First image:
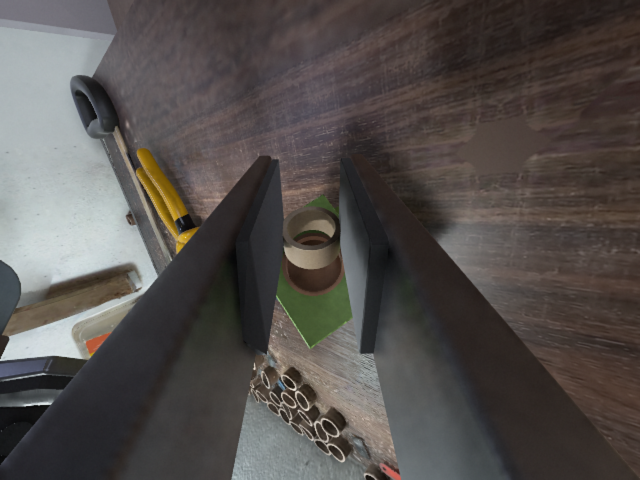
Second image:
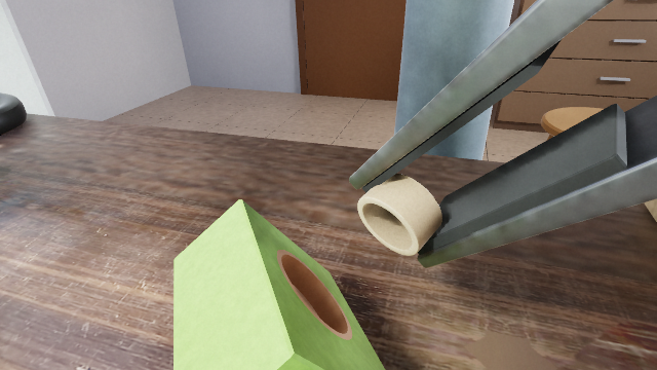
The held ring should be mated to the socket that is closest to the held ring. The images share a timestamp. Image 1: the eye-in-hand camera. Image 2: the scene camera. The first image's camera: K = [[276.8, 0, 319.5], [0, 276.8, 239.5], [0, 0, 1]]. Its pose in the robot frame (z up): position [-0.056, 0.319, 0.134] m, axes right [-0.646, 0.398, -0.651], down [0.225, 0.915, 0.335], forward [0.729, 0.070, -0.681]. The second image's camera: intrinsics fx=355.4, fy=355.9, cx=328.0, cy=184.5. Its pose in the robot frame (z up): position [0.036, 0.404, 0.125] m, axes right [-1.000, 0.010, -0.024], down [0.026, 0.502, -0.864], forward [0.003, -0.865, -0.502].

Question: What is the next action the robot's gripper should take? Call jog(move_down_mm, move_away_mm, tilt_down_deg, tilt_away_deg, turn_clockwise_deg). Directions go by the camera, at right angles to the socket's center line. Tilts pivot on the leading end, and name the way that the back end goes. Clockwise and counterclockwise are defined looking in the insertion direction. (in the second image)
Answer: jog(0.1, -1.6, 4, -25, 0)
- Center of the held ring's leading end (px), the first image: (312, 246)
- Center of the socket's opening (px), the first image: (313, 263)
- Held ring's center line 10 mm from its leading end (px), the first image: (311, 228)
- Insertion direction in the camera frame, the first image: [0.01, 0.26, 0.97]
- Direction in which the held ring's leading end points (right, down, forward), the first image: [0.01, 0.64, 0.77]
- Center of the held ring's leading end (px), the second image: (386, 227)
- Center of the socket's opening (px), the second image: (314, 291)
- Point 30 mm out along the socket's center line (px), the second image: (399, 216)
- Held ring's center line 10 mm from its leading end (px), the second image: (408, 203)
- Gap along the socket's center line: 0.0254 m
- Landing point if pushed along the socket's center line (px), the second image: (315, 290)
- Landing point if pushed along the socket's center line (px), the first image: (314, 259)
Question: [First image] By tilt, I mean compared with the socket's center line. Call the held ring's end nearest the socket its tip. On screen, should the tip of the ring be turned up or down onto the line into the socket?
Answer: up
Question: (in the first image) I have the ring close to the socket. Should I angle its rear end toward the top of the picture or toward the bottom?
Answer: Bottom
